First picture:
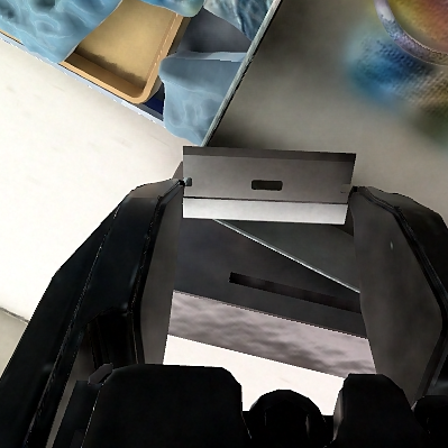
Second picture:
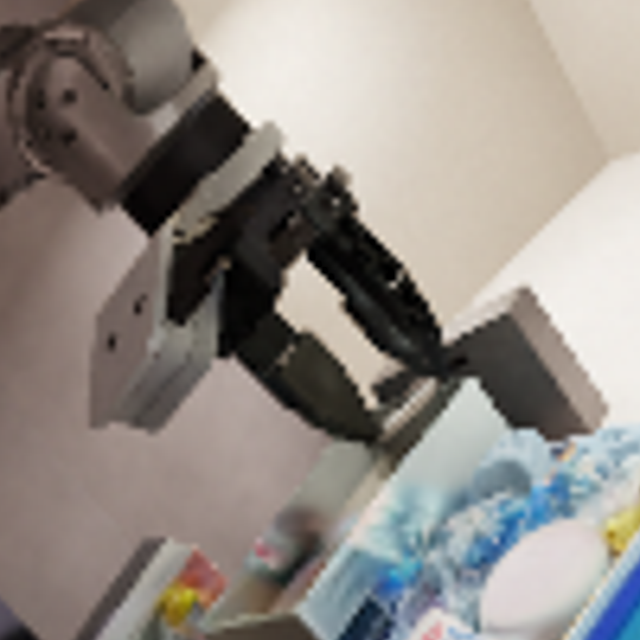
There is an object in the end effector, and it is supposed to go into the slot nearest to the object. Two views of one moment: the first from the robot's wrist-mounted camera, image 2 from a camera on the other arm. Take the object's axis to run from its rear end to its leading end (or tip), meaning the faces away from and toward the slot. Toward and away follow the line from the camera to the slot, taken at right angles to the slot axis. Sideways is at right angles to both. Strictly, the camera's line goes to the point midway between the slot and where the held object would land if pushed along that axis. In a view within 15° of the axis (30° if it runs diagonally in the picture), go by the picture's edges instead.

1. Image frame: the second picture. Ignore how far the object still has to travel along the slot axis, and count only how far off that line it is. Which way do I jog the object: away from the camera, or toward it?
away
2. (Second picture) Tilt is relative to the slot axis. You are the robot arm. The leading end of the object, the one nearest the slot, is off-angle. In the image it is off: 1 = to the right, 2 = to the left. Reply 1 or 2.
2
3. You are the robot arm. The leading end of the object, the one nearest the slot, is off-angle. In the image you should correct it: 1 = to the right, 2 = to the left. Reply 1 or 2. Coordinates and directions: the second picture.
1
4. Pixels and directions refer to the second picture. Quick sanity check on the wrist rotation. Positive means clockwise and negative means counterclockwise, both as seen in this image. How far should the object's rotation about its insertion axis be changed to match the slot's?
8°
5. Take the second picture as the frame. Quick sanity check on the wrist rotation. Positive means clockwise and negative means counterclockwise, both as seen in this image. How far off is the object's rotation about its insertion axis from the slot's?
-8°
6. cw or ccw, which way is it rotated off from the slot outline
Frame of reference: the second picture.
ccw
